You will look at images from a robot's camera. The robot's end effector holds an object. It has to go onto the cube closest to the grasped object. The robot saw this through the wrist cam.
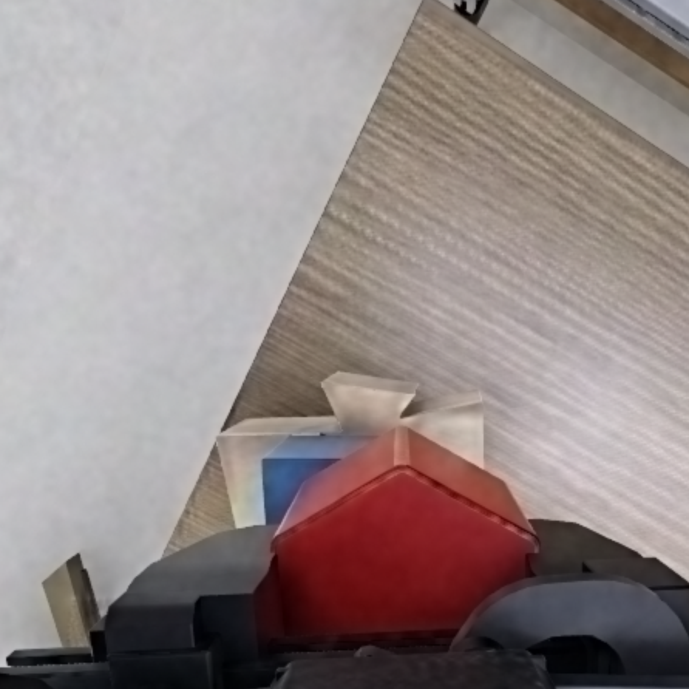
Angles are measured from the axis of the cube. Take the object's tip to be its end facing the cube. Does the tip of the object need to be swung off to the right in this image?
Yes.
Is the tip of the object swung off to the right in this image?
No.
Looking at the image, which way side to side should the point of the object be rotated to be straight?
Right
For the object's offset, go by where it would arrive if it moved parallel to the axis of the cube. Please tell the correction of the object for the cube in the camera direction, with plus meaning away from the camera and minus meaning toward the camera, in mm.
+4 mm
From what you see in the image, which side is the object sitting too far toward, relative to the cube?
The right
